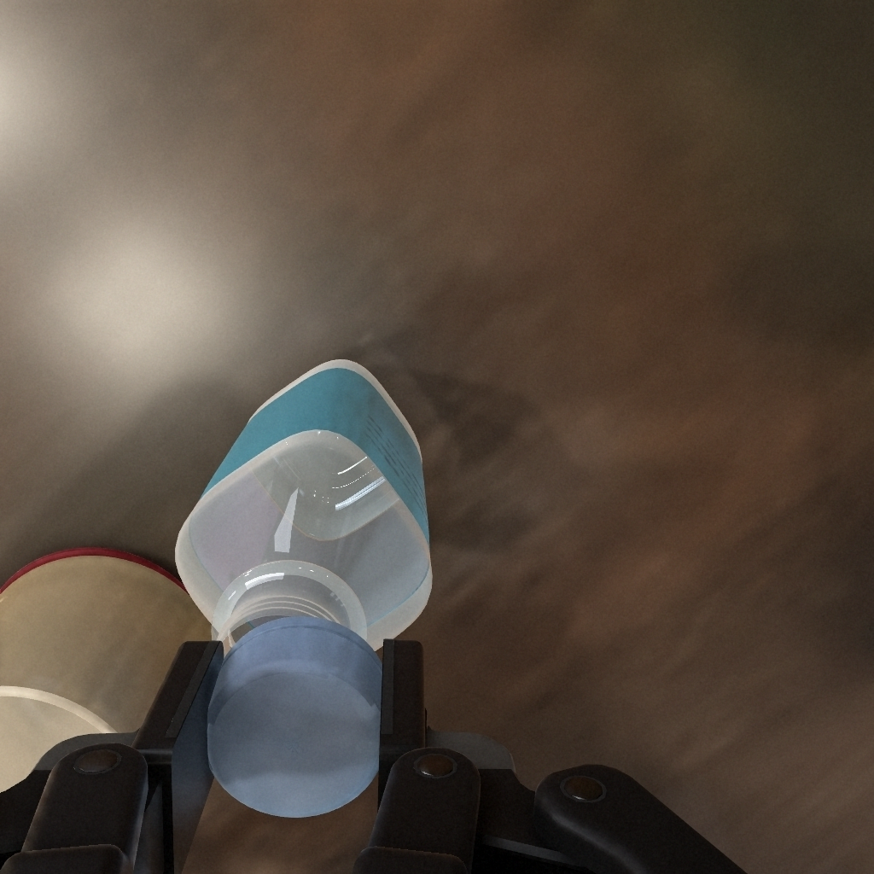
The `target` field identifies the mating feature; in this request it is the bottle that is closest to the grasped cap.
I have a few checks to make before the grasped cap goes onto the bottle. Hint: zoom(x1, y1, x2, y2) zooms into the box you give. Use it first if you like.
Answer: zoom(70, 500, 420, 850)
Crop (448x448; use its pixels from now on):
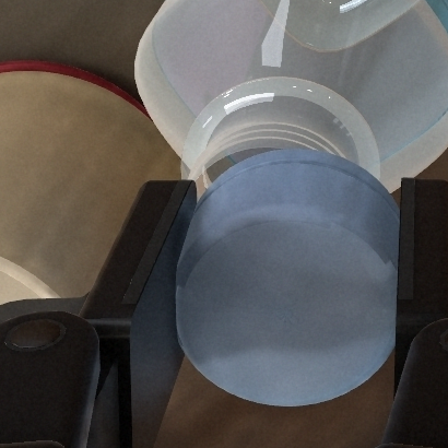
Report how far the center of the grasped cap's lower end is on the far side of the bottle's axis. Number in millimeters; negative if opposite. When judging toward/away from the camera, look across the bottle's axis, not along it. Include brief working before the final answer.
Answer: Leading end at [298, 245], bottle at [268, 222]
Gap along the axis ≈ 9.5 mm
Pushed straight on, it lands at [304, 210]
Its miss has a component of 18.0 px nearer to the camera
Scale that way ≈ 5.98 px/mm
Offset = 18.0 / 5.98 = 3.0 mm
Answer: -3.0
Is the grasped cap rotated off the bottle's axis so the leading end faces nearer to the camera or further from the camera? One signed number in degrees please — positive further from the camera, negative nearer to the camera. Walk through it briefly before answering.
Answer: If it were straight, the grasped cap would be seen about 32° from end-on
It's seen about 33° from end-on
Its rear end leans 33 - 32 = 1° further from the camera, so its leading end points nearer to the camera
Answer: -1
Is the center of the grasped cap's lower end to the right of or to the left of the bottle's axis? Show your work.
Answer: Leading end at [298, 245], bottle at [268, 222]
Gap along the axis ≈ 9.5 mm
Pushed straight on, it lands at [304, 210]
Its miss has a component of 33.0 px to the right
Scale that way ≈ 6.74 px/mm
Offset = 33.0 / 6.74 = 4.9 mm
Answer: right
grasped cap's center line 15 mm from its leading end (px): [287, 309]
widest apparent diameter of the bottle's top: 181 px
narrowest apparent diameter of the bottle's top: 158 px
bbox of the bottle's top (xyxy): [178, 140, 358, 300]
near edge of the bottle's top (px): [285, 141]
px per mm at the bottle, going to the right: 6.7
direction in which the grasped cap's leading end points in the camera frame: [-0.05, -0.29, 0.96]
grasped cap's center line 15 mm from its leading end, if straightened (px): [286, 308]
